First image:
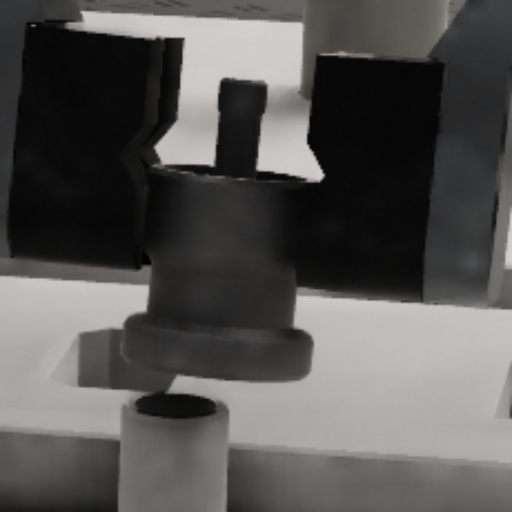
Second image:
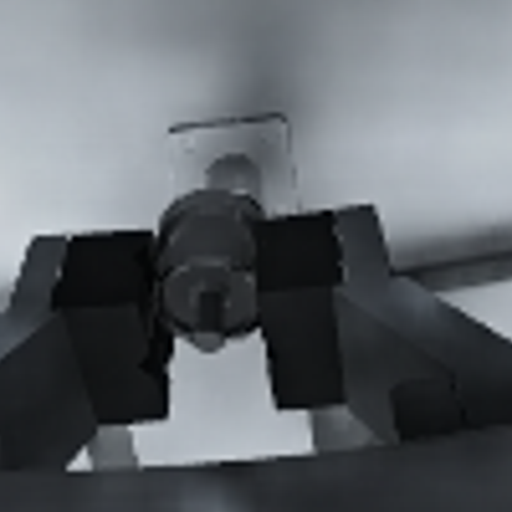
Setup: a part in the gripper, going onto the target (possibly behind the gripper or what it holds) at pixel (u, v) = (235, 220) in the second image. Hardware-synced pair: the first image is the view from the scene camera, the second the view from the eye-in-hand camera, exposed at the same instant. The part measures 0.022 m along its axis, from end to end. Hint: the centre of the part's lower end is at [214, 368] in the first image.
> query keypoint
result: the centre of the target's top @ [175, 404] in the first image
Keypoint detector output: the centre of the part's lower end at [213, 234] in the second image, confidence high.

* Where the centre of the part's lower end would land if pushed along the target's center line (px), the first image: [213, 405]
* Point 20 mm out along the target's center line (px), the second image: [237, 287]
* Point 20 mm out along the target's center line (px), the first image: [183, 148]
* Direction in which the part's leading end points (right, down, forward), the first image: [-0.09, 0.98, 0.17]

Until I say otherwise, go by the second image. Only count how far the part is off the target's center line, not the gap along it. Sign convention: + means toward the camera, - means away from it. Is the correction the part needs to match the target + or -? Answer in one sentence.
The correction is +.

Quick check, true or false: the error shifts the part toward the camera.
False
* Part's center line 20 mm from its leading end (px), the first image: [241, 107]
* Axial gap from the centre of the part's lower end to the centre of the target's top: 3 mm

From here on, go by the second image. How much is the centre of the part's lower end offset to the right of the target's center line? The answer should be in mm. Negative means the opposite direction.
-3

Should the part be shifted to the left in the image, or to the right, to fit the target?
It should be shifted to the right.
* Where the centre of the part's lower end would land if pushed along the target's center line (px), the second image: [214, 226]

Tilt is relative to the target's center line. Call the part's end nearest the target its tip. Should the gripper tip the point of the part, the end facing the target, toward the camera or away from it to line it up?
Away from it

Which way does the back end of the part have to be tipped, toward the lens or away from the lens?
Toward the lens
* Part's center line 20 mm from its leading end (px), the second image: [208, 330]
